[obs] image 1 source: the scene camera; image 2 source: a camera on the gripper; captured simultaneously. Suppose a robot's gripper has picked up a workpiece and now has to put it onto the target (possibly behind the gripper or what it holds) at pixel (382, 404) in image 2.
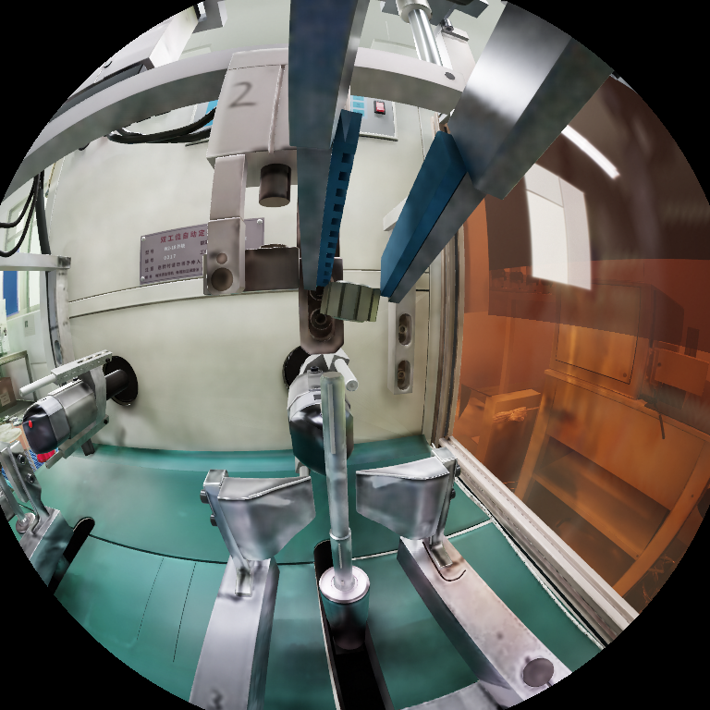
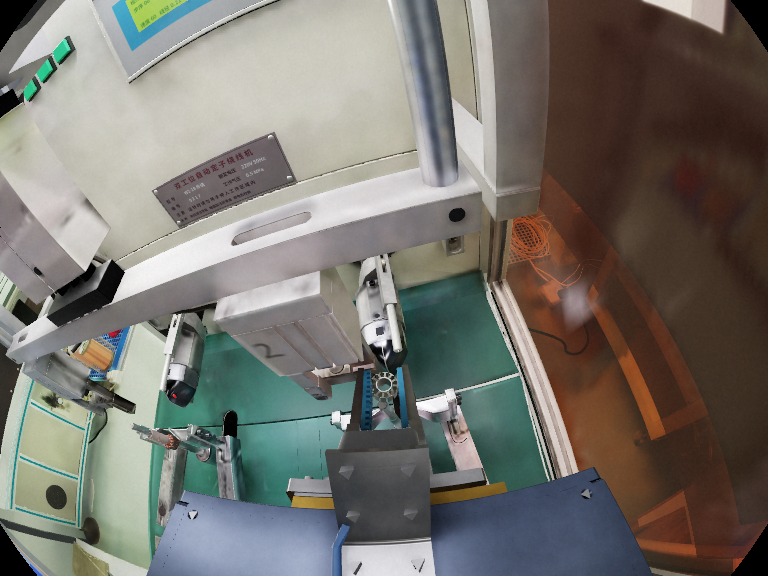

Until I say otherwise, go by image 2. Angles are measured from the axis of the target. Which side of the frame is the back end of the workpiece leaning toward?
Right
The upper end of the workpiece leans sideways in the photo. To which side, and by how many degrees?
Right, 10°
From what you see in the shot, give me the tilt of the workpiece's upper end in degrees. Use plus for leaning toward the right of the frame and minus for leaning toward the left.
10°
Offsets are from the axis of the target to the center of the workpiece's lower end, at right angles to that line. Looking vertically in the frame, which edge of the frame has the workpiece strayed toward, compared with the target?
The top edge
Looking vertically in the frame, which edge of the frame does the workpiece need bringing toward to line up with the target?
The bottom edge
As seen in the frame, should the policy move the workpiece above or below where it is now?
Below
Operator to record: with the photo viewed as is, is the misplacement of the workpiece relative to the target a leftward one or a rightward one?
Rightward
